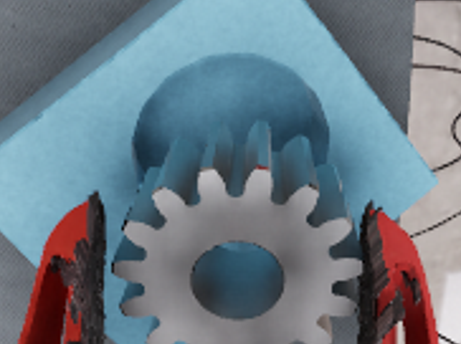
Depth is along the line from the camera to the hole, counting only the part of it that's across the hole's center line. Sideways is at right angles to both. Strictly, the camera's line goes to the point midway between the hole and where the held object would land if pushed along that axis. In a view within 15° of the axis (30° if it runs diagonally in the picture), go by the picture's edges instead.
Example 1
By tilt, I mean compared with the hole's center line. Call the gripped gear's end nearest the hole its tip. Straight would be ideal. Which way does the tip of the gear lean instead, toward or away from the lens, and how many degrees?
Away from the lens, 4°

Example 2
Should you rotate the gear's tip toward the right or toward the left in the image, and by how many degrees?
Toward the left, 10°

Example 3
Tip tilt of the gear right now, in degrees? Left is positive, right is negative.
-10°

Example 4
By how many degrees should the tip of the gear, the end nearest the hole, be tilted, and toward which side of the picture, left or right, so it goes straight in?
10° to the left

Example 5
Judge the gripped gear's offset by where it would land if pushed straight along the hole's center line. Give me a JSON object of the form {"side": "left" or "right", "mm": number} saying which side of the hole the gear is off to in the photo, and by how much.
{"side": "left", "mm": 3.3}

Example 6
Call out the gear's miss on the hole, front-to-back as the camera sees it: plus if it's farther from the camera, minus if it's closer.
+7.7 mm

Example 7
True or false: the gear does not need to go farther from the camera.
True

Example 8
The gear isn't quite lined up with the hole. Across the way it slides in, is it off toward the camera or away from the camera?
away
